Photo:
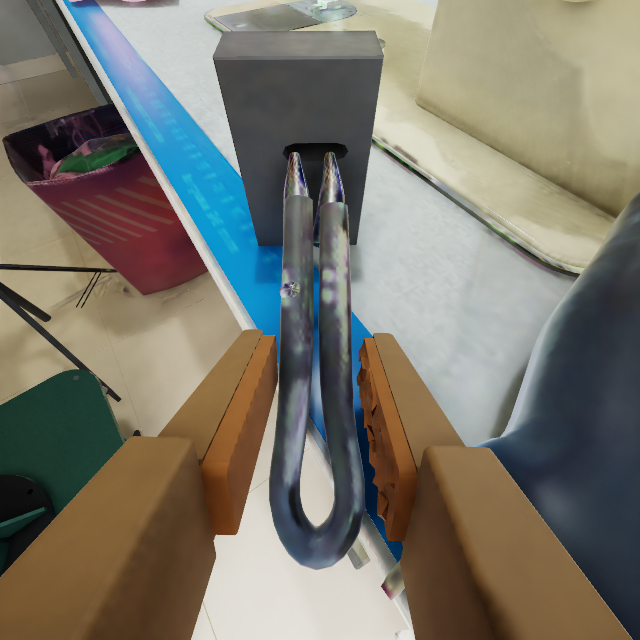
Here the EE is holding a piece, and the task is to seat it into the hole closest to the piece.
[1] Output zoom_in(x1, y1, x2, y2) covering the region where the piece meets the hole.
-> zoom_in(160, 100, 430, 370)
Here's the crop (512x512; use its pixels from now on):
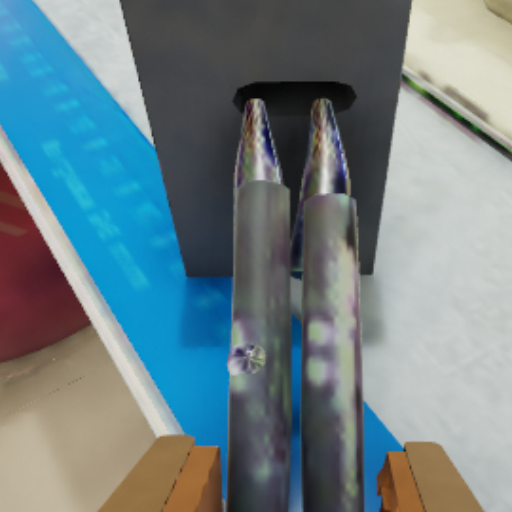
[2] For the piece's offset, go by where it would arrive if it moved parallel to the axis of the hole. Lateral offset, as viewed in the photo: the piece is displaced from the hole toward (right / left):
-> Left
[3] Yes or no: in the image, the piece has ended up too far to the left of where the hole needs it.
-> Yes
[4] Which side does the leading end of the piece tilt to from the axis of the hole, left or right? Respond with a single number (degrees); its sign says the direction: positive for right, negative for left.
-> 1
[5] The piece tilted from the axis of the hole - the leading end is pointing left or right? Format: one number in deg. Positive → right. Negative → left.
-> 1
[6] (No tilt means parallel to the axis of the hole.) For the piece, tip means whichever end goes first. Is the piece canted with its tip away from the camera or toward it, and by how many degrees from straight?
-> Tip toward the camera, 18°
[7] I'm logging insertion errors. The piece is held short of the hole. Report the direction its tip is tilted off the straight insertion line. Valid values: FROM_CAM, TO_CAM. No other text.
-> TO_CAM
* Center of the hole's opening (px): (294, 99)
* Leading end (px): (288, 99)
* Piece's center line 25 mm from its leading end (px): (288, 252)
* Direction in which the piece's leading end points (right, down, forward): [-0.01, -0.97, 0.23]
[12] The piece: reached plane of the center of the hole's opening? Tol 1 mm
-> Yes
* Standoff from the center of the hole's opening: 0.08 cm
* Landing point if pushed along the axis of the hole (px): (288, 96)
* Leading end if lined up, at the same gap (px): (294, 102)
